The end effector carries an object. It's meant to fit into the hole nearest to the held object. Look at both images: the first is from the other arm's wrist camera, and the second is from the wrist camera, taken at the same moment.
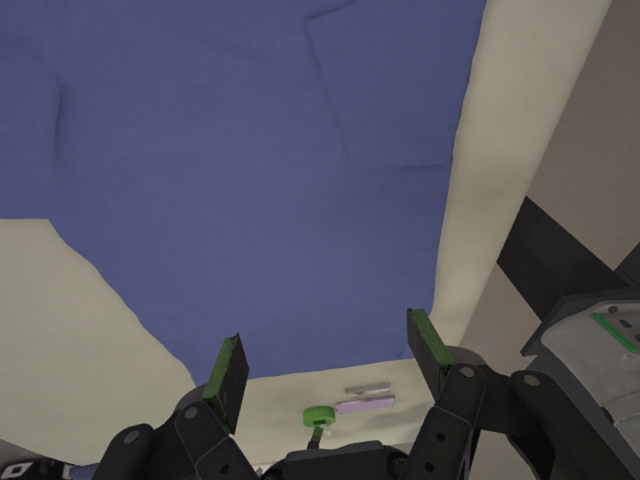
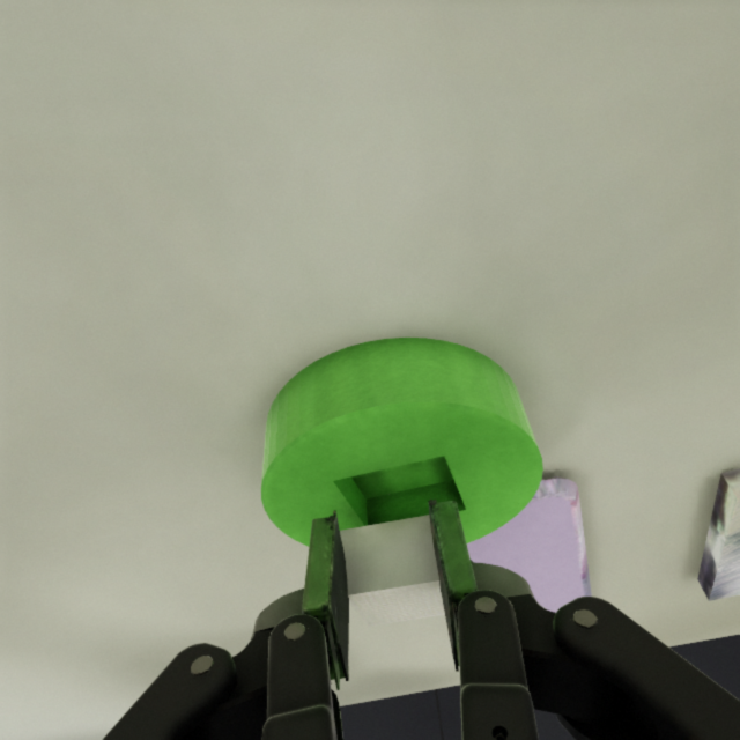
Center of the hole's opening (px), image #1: (319, 422)
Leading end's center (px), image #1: (324, 425)
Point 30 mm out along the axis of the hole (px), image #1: (320, 435)
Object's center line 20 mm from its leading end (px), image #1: (325, 434)
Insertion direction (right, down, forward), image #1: [-0.09, -0.66, 0.75]
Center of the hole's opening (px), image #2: (403, 496)
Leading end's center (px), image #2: (395, 541)
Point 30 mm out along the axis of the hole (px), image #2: (415, 589)
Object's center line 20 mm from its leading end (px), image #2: (402, 604)
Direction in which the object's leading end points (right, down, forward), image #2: [-0.07, -0.72, 0.68]
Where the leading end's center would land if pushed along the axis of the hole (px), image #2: (392, 519)
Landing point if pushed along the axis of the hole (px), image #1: (324, 422)

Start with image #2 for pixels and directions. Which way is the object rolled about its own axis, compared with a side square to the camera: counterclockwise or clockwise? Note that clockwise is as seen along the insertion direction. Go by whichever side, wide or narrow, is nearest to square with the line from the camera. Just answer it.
Counterclockwise

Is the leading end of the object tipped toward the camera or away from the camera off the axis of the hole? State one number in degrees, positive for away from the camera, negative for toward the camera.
-1

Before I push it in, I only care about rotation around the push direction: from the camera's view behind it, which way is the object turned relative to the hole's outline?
Clockwise

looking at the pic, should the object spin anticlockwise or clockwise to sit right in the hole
anticlockwise

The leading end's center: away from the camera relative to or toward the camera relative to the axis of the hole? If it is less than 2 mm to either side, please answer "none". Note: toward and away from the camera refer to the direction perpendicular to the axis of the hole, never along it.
Away

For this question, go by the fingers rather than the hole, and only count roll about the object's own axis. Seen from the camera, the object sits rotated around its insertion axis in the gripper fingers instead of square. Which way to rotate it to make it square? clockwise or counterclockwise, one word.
clockwise

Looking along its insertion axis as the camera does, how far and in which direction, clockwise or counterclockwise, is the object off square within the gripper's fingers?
It's 7° counterclockwise off square in the fingers.

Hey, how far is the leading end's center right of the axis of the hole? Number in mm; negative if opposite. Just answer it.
-4.3

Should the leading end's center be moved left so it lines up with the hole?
No
